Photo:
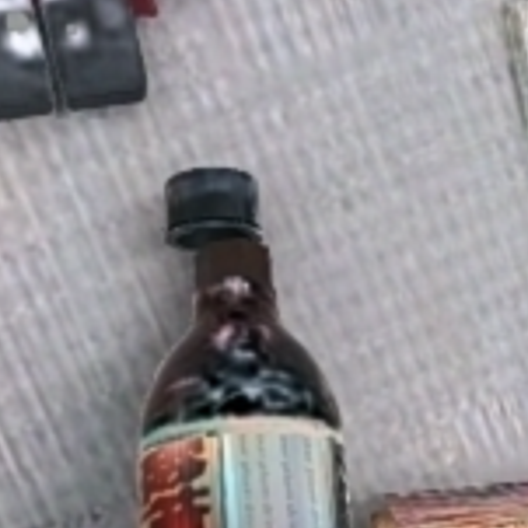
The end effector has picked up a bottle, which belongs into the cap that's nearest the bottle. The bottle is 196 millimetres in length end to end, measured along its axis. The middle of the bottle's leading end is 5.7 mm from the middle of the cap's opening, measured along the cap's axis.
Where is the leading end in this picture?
[233, 258]
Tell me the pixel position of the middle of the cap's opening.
[213, 240]
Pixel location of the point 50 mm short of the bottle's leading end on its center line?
[240, 410]
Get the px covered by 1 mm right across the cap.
3.2
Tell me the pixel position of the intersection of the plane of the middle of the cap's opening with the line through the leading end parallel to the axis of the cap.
[233, 240]
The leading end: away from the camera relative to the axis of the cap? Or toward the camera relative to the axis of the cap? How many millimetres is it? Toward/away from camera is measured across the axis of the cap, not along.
Unclear from this view: somewhere between 2.0 mm toward and 15.0 mm away. I'd look again from closer, or from another side.
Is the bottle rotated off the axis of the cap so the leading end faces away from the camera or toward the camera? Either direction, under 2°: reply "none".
Away
